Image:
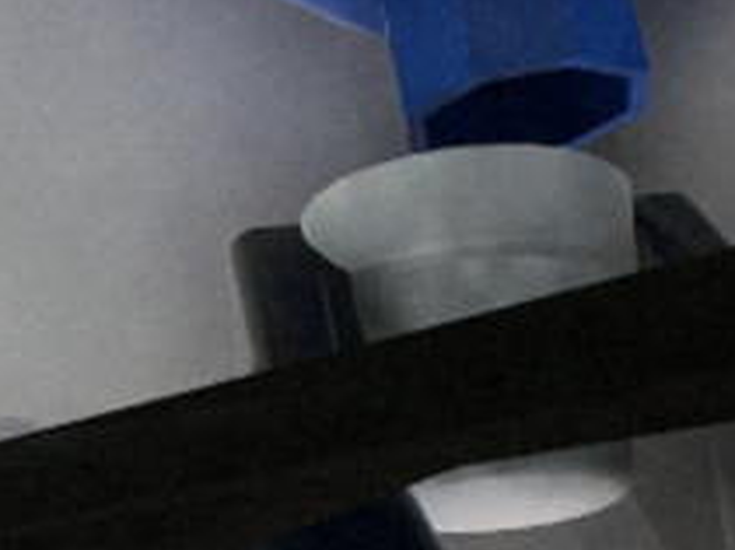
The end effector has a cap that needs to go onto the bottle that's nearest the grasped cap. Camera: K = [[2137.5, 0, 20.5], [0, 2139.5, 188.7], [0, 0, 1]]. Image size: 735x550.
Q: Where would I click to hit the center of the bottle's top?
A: (526, 114)
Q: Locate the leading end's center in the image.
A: (462, 203)
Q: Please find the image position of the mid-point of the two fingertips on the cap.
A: (458, 312)
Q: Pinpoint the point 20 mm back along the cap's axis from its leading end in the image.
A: (499, 456)
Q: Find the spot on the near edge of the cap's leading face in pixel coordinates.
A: (446, 143)
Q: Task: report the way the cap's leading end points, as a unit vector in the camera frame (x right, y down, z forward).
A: [-0.06, -0.93, 0.37]
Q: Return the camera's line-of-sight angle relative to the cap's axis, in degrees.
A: 70 degrees
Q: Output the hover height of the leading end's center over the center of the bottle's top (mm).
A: 7 mm
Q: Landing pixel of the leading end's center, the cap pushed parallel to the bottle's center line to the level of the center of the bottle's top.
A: (445, 122)
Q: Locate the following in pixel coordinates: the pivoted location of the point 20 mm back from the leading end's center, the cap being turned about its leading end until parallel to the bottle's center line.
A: (514, 455)
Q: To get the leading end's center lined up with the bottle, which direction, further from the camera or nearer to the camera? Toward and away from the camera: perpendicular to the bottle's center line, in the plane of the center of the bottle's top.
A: further
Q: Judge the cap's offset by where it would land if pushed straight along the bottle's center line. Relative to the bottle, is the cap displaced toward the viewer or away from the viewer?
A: Toward the viewer
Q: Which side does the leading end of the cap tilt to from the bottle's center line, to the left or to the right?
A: right
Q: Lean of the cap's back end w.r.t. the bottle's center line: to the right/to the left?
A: left
